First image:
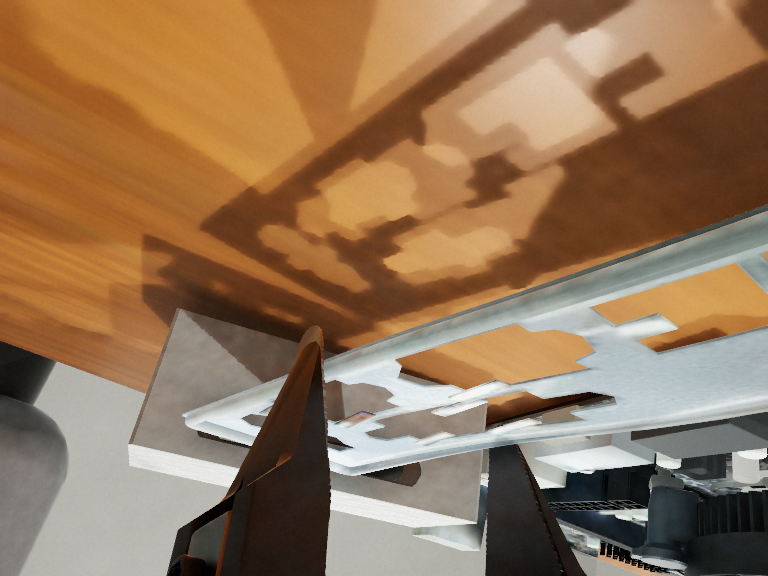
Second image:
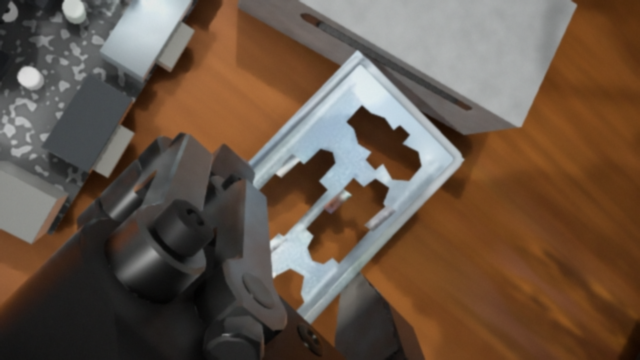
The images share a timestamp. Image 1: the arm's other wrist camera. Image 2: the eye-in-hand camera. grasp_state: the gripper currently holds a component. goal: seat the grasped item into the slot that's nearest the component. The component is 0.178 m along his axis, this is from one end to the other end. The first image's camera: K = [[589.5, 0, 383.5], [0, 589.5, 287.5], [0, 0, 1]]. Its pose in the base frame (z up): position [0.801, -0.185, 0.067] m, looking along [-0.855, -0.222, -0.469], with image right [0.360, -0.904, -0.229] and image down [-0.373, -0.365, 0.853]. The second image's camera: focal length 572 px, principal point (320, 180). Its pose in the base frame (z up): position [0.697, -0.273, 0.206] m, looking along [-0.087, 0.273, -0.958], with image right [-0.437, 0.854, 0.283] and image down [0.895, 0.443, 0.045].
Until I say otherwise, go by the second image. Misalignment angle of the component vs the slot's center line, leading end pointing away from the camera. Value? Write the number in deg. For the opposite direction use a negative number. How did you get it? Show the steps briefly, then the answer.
If it were straight, the component would be seen about 74° from end-on
It's seen about 73° from end-on
Its back end leans 74 - 73 = 1° toward the camera, so its leading end points away from the camera
=> 1
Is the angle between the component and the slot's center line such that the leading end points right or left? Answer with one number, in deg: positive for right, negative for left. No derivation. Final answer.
18
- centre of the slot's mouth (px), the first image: (315, 452)
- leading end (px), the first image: (272, 449)
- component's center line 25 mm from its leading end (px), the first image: (327, 435)
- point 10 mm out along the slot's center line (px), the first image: (325, 447)
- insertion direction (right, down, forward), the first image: [-0.36, 0.37, 0.85]
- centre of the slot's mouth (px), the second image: (388, 63)
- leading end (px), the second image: (415, 104)
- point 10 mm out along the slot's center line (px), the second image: (375, 90)
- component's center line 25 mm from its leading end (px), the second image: (361, 159)
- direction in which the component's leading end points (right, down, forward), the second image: [0.69, -0.72, 0.09]
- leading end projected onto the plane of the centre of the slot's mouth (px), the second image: (426, 80)
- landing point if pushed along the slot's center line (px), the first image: (266, 453)
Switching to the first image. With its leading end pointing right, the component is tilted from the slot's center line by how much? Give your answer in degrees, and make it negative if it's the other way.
-18
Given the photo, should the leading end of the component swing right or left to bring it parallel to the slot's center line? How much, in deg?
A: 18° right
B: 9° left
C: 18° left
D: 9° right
A
